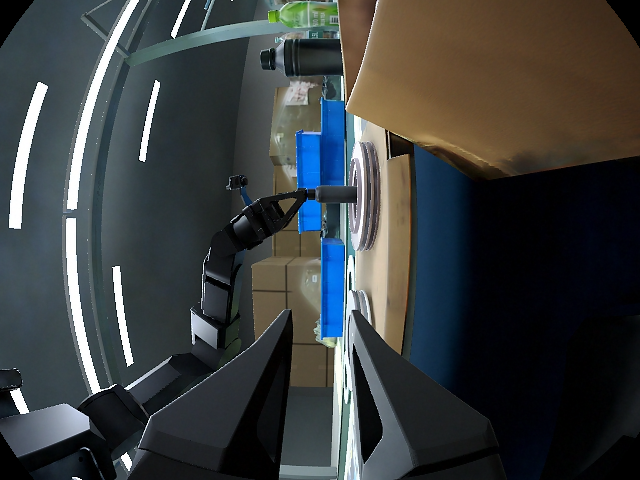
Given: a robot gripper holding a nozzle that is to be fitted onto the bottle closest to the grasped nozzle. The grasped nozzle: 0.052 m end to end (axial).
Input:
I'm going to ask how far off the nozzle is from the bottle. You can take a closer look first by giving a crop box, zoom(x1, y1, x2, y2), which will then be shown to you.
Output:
zoom(250, 140, 350, 240)
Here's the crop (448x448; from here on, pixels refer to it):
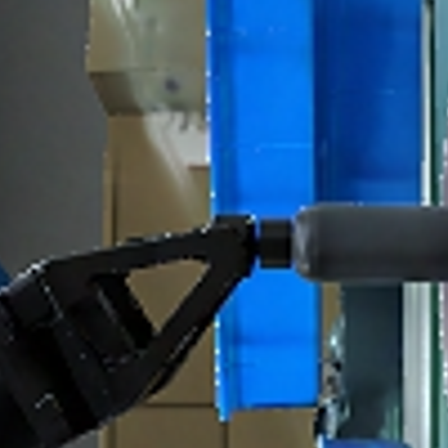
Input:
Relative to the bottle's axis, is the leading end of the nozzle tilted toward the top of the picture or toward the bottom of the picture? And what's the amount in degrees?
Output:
3° down
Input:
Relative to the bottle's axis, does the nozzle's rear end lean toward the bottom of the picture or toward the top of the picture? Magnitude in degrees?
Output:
3° up
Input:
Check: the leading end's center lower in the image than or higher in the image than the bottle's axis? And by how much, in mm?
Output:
1.5 mm lower
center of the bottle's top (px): [258, 242]
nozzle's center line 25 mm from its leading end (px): [191, 243]
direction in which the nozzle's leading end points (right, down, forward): [0.99, 0.07, -0.09]
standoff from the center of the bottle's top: 3.4 mm
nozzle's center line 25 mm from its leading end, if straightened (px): [190, 246]
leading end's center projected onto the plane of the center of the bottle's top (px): [259, 246]
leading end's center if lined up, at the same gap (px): [250, 242]
